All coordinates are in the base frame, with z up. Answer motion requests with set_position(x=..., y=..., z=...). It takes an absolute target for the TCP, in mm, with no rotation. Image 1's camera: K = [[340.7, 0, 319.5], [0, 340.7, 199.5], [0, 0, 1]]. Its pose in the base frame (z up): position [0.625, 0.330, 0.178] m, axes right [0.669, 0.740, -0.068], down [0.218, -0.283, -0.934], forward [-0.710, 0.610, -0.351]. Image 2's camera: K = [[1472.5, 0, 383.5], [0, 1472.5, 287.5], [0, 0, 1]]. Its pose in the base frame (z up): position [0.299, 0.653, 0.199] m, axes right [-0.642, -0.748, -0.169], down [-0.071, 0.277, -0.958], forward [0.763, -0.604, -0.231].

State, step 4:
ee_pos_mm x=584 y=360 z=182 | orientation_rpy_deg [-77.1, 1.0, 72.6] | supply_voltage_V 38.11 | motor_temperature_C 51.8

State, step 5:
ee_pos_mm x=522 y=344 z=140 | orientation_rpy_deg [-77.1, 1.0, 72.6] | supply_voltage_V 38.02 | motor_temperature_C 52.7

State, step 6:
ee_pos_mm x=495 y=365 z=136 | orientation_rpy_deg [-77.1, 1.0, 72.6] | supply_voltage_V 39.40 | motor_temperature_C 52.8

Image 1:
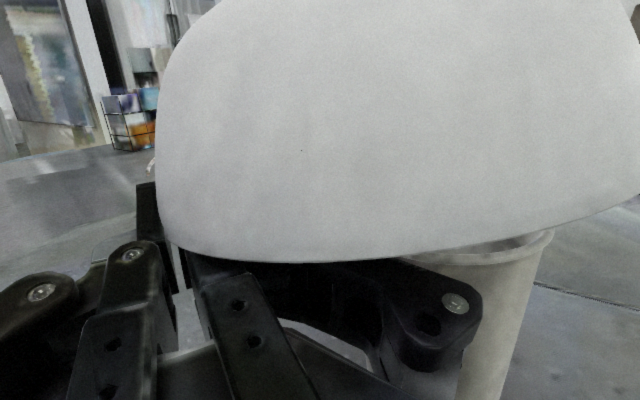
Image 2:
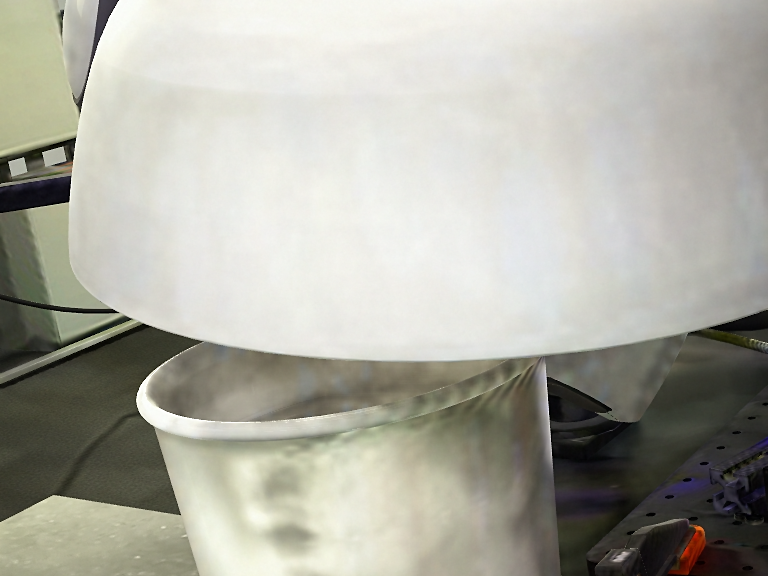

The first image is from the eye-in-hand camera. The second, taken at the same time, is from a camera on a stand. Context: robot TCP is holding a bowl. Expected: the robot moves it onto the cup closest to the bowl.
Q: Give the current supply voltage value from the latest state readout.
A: 39.40 V
